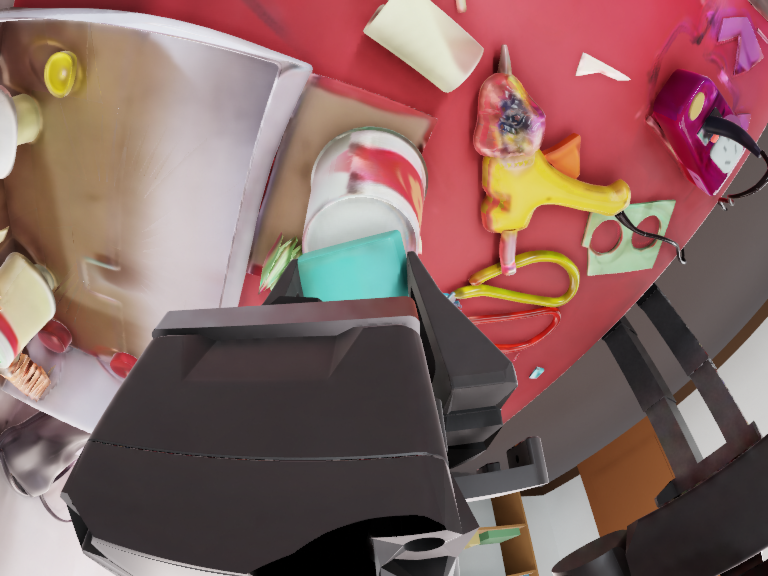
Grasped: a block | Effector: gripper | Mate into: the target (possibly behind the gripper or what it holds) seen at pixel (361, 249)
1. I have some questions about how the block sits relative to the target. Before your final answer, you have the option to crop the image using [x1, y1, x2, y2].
[240, 140, 470, 370]
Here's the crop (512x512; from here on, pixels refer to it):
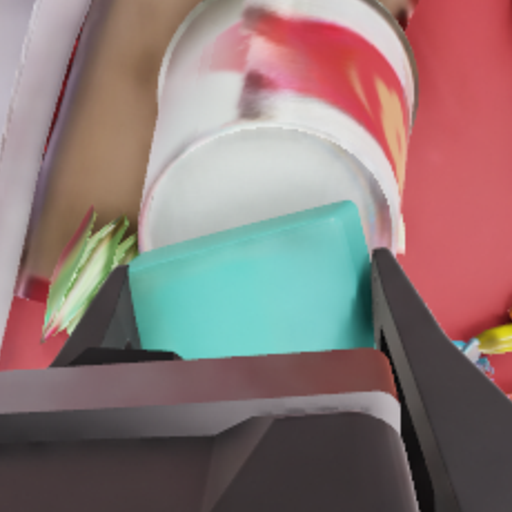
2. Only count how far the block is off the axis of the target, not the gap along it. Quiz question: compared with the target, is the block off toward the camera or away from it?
Away from it
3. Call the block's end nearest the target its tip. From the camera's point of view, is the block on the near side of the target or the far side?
The far side.
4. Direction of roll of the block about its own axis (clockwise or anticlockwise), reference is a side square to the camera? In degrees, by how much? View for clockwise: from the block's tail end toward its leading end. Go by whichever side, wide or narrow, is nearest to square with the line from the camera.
Anticlockwise, 16.8°
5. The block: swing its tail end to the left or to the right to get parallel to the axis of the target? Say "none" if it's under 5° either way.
none
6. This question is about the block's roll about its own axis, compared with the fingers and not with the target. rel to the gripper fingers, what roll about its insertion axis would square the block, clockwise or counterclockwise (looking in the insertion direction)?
clockwise
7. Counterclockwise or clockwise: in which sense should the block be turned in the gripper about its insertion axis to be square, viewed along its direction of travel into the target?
Clockwise
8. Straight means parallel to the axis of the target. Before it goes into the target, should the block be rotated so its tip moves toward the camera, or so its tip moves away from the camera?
It should be rotated so its tip moves toward the camera.
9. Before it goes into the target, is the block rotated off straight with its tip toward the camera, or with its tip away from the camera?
It's rotated with its tip away from the camera.
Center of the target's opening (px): (269,244)
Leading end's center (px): (268,309)
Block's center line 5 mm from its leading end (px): (267,322)
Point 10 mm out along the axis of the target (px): (269,273)
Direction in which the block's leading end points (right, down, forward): [-0.05, -0.53, 0.85]
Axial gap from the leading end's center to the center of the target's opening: 2.8 mm
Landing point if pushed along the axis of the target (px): (268,301)
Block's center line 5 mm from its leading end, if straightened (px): (268,325)
